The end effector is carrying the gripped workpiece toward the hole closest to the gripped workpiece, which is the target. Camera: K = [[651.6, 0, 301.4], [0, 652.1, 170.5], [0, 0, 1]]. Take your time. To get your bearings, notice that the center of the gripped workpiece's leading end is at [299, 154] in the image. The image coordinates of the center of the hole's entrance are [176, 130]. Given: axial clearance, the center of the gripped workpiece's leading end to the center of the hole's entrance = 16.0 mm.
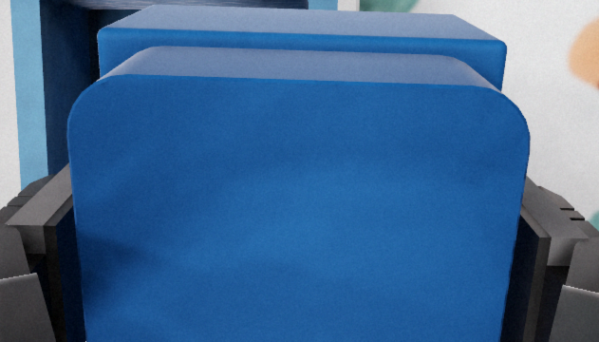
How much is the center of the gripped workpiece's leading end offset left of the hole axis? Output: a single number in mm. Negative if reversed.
-30.2
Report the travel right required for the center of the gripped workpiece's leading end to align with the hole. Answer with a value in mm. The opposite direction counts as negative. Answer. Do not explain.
-30.2
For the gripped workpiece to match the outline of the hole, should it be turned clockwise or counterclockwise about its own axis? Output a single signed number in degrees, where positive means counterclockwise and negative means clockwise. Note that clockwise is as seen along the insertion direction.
1.4
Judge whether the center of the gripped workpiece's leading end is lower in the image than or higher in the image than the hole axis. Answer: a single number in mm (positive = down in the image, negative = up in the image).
3.8
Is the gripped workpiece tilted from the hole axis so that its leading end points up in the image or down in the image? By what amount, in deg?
11.3° up
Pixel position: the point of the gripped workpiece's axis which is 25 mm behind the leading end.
[297, 197]
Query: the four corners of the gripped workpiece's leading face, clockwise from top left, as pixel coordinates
[149, 3], [457, 13], [427, 284], [162, 276]
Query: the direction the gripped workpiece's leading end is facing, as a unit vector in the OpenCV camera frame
[0.01, -0.34, 0.94]
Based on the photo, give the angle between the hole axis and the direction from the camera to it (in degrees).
12.2
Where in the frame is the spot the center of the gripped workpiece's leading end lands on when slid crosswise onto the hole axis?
[162, 137]
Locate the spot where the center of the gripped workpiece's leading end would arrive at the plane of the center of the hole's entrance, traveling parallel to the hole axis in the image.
[299, 146]
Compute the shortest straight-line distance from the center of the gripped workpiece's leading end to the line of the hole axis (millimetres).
30.4
